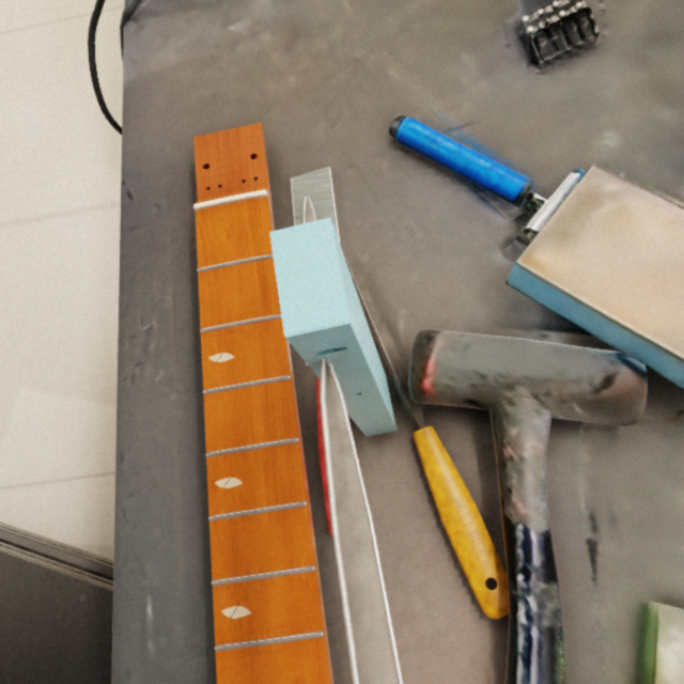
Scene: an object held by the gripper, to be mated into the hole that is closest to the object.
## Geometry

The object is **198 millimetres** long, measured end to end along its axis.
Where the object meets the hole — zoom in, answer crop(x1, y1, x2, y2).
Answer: crop(240, 300, 420, 480)
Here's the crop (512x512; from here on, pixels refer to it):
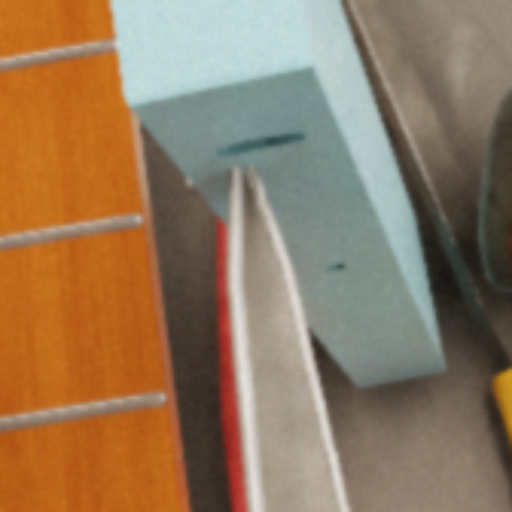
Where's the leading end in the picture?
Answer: (241, 168)
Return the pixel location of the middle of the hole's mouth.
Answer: (260, 143)
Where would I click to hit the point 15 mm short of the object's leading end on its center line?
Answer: (266, 317)
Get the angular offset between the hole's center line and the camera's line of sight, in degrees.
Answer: 71
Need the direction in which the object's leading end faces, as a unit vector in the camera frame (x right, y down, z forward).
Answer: [-0.16, -0.89, 0.43]
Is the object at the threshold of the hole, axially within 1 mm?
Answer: yes
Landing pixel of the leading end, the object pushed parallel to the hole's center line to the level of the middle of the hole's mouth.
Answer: (241, 164)
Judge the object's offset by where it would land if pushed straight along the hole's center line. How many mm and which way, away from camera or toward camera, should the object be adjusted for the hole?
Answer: 5 mm toward the camera.
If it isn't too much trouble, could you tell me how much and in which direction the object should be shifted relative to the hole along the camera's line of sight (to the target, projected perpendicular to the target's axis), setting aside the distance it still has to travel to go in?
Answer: 5 mm toward the camera
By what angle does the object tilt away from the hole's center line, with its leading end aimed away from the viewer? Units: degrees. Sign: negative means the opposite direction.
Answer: 6
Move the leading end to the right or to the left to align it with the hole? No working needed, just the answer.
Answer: right
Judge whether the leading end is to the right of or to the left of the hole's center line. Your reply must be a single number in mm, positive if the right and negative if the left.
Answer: -2
